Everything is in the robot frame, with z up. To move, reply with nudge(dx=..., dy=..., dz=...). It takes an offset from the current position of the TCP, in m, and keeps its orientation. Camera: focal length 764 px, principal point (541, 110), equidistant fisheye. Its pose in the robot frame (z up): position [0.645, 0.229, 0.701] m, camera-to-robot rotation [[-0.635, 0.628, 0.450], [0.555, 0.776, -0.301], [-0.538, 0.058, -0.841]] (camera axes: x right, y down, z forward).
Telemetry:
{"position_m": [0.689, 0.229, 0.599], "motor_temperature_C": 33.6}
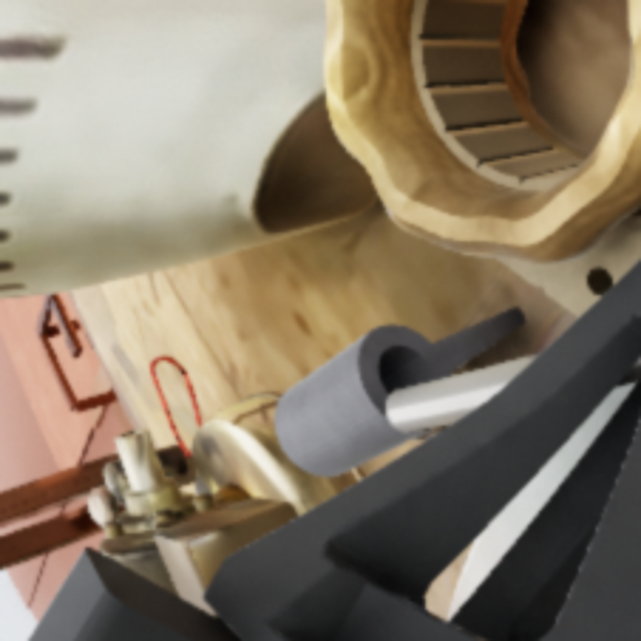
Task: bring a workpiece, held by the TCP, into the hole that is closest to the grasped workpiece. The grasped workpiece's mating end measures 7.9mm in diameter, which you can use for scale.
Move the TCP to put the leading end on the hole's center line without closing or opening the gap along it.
nudge(dx=0.000, dy=-0.005, dz=-0.007)
